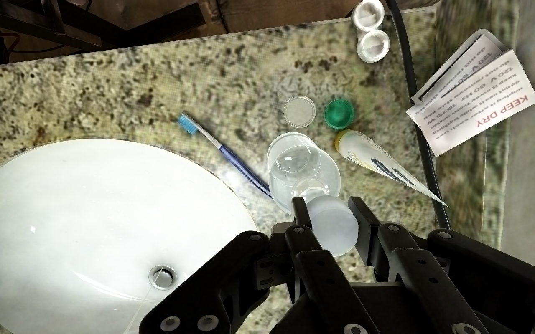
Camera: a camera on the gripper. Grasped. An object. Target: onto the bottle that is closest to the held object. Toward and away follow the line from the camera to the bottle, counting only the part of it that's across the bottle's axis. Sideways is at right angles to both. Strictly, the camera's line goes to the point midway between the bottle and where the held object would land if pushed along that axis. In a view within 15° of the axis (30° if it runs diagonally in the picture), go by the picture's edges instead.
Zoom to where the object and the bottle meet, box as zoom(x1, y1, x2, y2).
zoom(260, 160, 370, 270)
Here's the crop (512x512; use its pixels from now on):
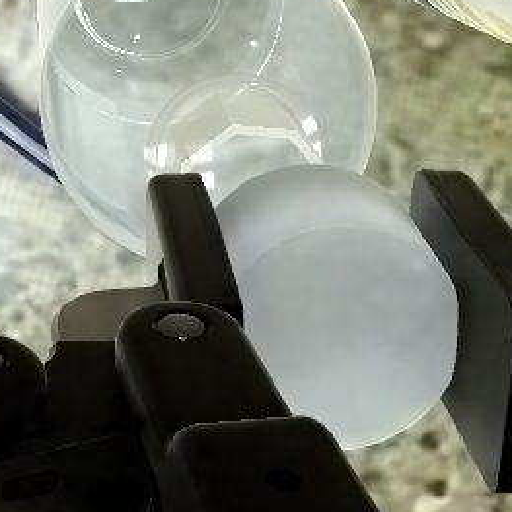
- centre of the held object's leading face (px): [305, 272]
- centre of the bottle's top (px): [253, 199]
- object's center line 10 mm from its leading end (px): [322, 308]
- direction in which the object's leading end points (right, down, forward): [-0.01, -0.26, 0.97]
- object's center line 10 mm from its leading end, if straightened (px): [322, 307]
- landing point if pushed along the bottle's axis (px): [266, 192]
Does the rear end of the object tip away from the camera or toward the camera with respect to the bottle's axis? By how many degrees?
1° away
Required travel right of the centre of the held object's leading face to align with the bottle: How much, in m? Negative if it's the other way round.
-0.002
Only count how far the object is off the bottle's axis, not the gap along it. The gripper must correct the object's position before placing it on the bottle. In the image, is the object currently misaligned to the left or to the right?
To the right
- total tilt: 1°
